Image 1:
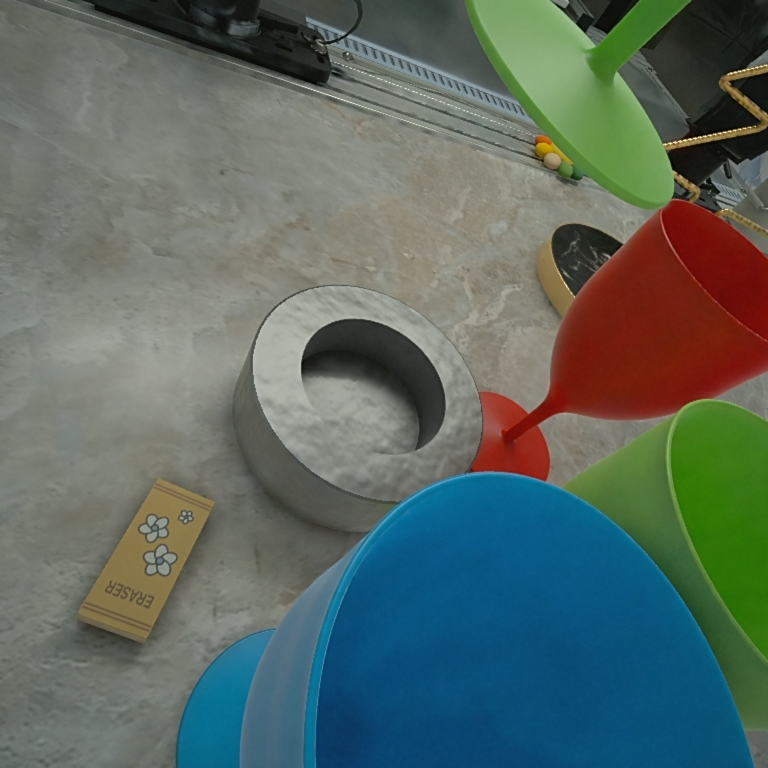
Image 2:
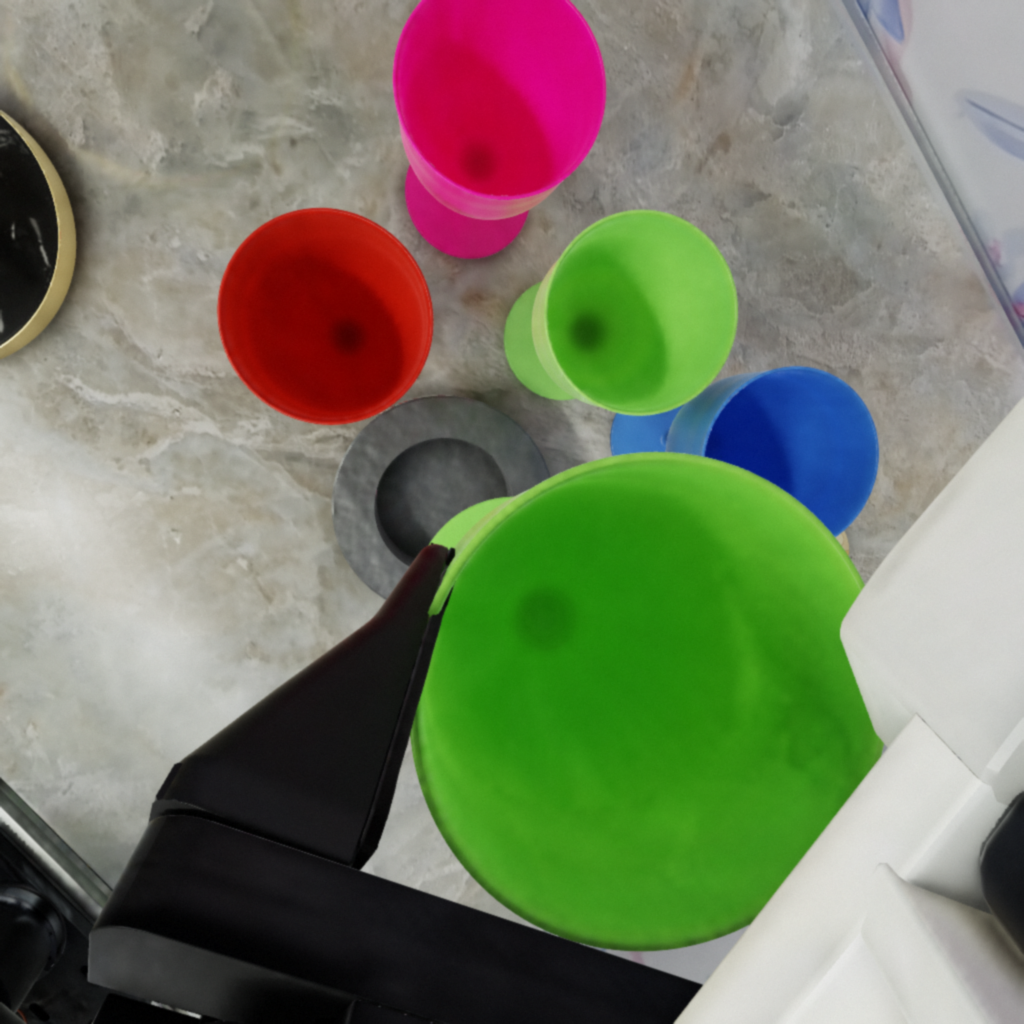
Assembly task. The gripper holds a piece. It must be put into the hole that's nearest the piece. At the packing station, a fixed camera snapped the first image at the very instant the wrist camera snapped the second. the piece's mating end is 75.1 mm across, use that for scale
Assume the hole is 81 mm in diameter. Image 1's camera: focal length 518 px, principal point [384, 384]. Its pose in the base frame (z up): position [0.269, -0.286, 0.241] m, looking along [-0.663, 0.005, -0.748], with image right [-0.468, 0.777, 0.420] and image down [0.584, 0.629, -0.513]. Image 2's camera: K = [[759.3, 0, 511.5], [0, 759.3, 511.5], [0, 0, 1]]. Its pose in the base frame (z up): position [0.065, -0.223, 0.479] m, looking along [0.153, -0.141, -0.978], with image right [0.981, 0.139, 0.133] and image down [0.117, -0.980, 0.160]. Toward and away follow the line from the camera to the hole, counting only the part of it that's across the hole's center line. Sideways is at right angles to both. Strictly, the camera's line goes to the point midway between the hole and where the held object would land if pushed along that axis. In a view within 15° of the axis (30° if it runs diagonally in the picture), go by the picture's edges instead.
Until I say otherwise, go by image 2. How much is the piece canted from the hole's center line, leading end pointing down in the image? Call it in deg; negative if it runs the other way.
9

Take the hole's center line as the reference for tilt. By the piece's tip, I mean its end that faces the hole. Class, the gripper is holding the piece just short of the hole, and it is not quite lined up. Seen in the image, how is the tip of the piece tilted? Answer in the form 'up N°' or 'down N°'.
down 9°

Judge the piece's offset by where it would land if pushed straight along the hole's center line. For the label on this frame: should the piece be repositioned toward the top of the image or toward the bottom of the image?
Top

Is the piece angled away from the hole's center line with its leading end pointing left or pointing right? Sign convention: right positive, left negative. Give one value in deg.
-1

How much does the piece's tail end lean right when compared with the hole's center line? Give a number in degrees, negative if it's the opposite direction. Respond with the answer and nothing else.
1

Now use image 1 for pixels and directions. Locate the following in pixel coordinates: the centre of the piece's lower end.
[575, 90]

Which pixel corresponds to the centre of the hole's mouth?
[377, 382]

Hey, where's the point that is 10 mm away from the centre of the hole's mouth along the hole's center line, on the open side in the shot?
[385, 371]

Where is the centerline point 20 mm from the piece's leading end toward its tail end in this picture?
[646, 18]

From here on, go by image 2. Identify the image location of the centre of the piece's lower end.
[513, 595]

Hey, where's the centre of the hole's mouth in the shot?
[445, 507]

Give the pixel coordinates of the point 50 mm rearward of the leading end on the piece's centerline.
[536, 611]

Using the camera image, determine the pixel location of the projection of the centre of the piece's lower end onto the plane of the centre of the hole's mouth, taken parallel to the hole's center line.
[476, 522]

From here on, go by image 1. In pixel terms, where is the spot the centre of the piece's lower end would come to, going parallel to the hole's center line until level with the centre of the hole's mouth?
[347, 396]

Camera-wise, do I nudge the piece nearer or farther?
farther

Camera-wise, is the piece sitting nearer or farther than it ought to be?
nearer
